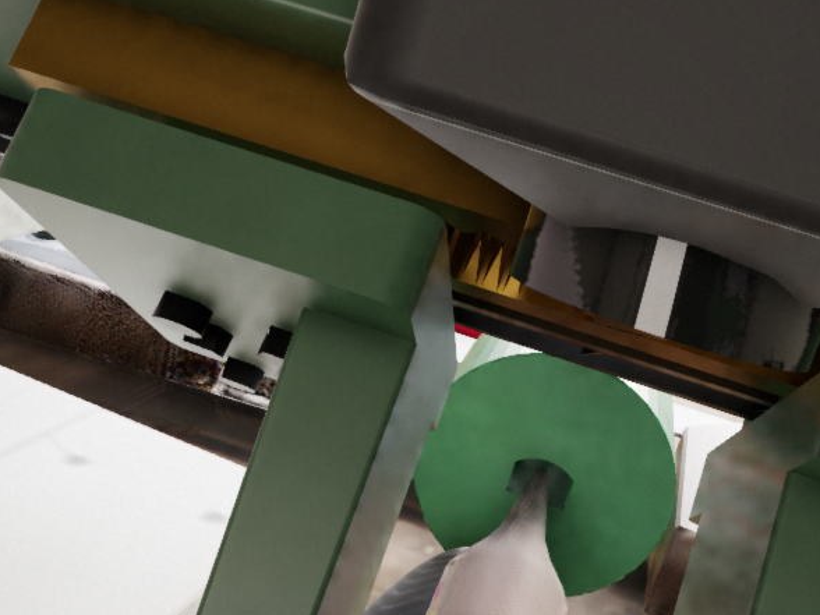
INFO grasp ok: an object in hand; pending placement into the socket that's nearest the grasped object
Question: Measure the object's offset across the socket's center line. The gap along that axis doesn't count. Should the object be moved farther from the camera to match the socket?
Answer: Yes
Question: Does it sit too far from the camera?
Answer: No.
